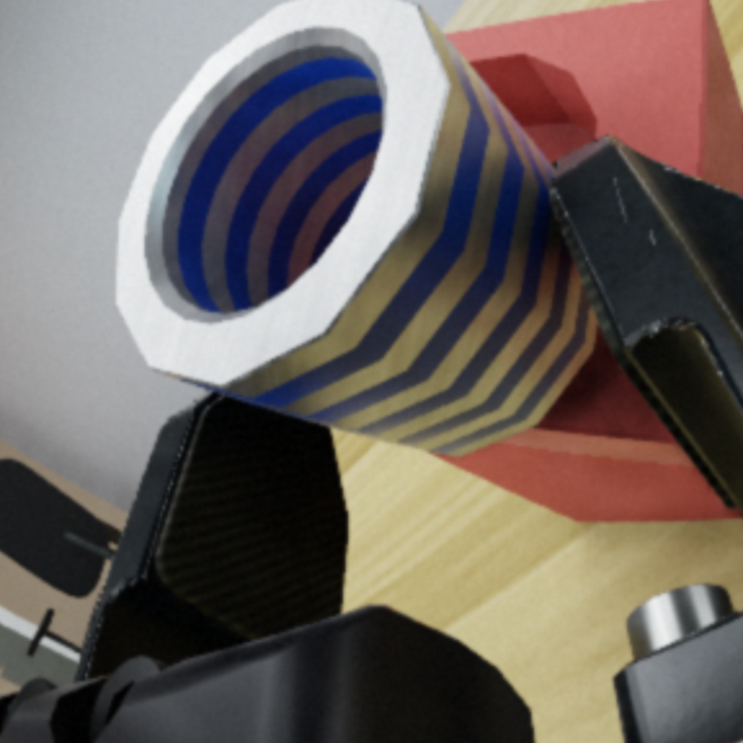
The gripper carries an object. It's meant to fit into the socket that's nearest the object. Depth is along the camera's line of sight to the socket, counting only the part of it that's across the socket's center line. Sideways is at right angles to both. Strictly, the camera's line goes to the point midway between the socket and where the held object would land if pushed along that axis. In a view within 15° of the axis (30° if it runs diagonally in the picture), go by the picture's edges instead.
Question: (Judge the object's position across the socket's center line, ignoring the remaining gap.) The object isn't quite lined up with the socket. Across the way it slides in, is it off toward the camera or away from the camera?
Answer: toward

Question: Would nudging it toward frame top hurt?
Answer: No

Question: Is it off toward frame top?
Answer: No
